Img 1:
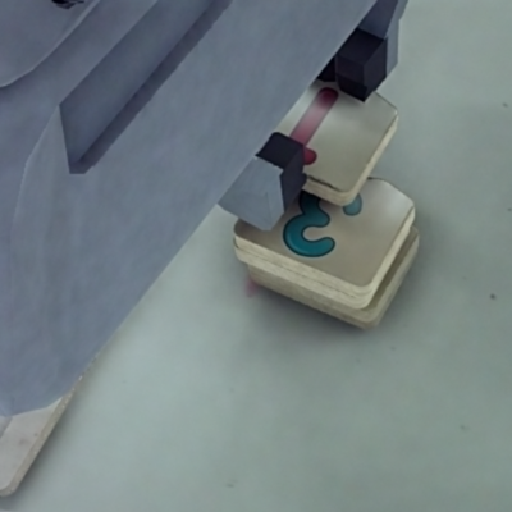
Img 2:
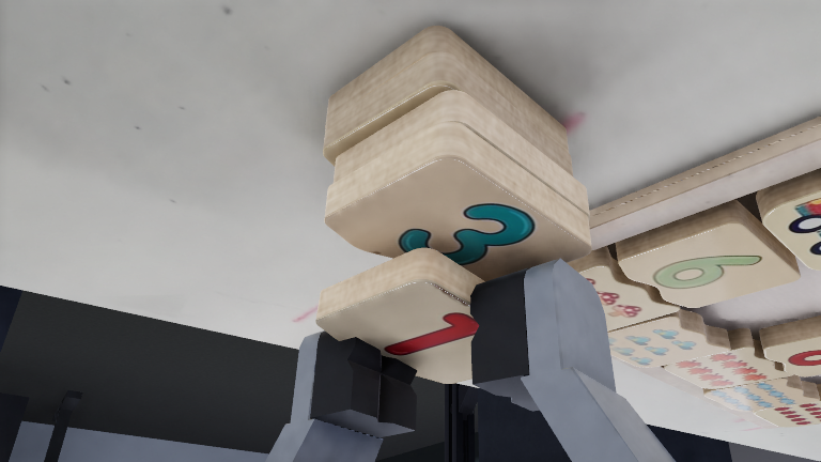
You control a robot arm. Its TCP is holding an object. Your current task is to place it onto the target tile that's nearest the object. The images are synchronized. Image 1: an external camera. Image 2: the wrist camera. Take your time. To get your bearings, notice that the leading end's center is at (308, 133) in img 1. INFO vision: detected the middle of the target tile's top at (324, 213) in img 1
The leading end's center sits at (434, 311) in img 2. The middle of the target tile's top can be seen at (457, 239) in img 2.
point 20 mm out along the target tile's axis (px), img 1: (320, 161)
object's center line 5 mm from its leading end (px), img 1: (308, 121)
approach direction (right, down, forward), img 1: [0.15, 0.42, 0.90]
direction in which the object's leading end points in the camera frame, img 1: [0.09, 0.37, 0.93]
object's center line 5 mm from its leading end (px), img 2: (433, 337)
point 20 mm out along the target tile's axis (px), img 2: (458, 366)
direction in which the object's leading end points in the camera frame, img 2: [0.07, -0.83, 0.55]
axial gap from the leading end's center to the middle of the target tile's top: 3.6 mm
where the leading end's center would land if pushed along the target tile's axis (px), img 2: (434, 293)
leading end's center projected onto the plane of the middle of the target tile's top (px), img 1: (309, 143)
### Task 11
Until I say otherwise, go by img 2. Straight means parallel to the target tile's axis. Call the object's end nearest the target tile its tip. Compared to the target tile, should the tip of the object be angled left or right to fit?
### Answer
Left.
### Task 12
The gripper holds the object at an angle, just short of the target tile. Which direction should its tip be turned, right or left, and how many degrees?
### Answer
Left, 2 degrees
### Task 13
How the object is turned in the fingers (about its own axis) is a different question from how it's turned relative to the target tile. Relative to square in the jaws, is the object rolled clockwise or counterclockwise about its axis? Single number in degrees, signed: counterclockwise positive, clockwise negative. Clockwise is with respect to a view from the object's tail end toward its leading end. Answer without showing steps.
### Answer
5
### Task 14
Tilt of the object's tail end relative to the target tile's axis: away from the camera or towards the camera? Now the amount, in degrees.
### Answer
towards, 4°
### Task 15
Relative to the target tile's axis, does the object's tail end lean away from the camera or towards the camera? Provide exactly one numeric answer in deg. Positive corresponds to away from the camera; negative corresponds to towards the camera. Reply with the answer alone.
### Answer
-4
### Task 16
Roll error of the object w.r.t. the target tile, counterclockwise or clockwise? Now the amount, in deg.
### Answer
clockwise, 1°
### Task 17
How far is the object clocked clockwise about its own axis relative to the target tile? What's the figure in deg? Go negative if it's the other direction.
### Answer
1
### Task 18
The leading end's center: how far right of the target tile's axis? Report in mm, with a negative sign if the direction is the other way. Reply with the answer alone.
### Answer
-3.8
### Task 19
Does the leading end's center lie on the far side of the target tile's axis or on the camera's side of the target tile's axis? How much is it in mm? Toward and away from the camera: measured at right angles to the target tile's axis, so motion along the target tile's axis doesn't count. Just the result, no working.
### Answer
far side, 20.0 mm
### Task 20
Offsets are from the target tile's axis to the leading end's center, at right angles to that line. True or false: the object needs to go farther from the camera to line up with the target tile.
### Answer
False
